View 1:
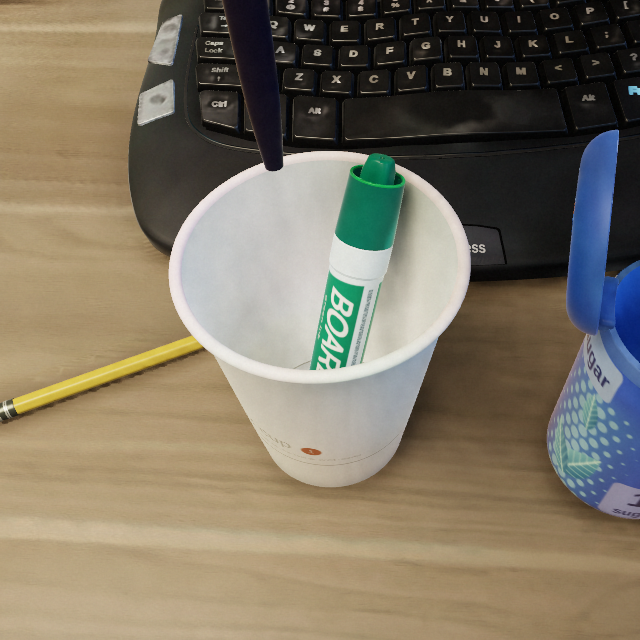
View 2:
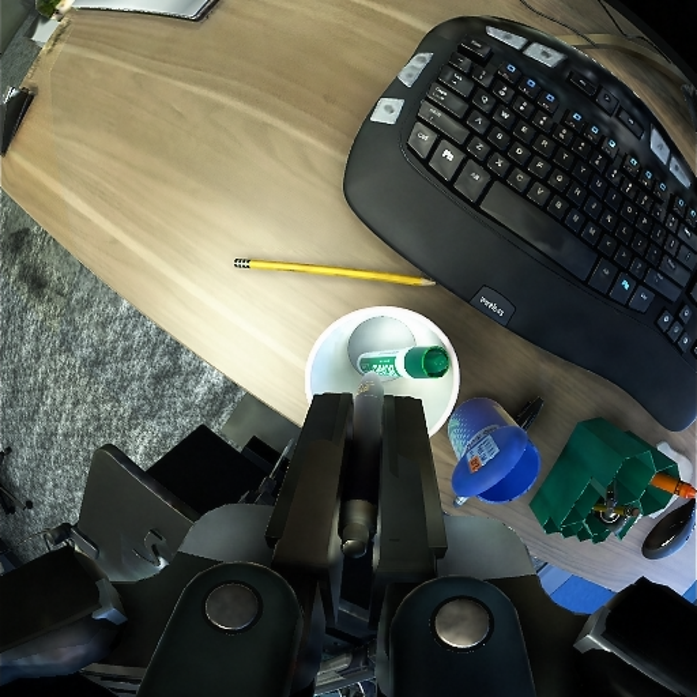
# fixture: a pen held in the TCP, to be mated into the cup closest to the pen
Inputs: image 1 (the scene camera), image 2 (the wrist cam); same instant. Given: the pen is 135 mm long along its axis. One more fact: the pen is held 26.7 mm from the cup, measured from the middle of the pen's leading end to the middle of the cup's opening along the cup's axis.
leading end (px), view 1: x=274, y=165
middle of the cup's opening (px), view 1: x=318, y=251
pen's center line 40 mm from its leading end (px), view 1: x=248, y=23
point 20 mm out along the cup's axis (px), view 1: x=314, y=202
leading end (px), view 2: x=371, y=376
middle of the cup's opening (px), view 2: x=382, y=384
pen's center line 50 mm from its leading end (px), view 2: x=369, y=398
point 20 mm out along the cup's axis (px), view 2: x=382, y=395
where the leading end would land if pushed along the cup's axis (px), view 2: x=373, y=363
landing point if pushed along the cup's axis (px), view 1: x=283, y=233
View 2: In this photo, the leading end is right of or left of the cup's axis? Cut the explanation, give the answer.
left
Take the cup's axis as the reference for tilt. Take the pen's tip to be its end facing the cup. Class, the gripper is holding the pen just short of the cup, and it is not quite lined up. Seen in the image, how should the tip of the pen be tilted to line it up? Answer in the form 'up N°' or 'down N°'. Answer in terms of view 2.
up 6°
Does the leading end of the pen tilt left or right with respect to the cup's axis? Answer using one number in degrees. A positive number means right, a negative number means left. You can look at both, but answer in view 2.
0
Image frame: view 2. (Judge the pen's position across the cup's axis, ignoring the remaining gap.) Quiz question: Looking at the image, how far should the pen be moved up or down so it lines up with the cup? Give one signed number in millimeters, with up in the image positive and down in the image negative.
-12.1 mm
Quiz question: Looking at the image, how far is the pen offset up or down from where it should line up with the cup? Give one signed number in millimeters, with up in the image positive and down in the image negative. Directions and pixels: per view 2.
+12.1 mm
